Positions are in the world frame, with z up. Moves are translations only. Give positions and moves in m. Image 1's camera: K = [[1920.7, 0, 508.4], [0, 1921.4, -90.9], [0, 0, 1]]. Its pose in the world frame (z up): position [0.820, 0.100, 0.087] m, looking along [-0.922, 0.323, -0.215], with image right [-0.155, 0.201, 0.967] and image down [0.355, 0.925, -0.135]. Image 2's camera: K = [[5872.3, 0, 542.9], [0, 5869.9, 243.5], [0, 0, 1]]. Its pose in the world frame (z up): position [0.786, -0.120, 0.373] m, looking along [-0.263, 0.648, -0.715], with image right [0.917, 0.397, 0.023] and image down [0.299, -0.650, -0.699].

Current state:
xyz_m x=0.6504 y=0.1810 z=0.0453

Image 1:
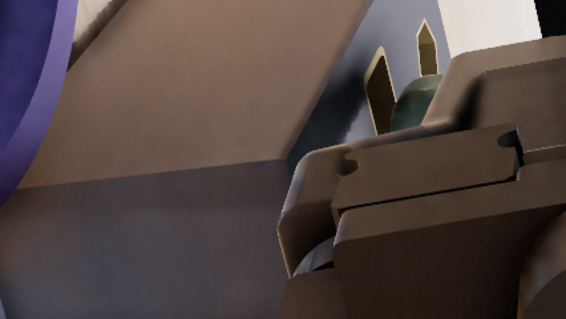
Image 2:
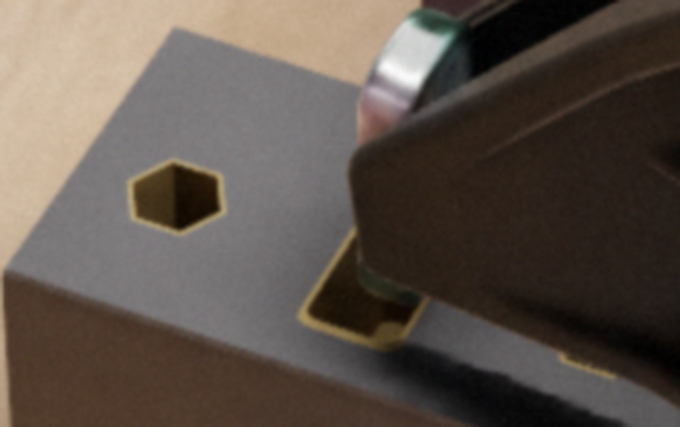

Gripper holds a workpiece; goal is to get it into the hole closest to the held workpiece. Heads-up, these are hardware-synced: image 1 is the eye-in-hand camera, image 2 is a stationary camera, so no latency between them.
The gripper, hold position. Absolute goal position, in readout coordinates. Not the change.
x=0.6504 y=0.1810 z=0.0453
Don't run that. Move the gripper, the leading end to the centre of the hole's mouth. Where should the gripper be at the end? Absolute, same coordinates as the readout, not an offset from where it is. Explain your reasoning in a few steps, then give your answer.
Now at x=0.6504 y=0.1810 z=0.0453
Move by x=-0.0027 y=0.0007 z=-0.0015
x: 0.6504 - 0.0027 = 0.6477
y: 0.1810 + 0.0007 = 0.1817
z: 0.0453 - 0.0015 = 0.0438
Answer: x=0.6477 y=0.1817 z=0.0438
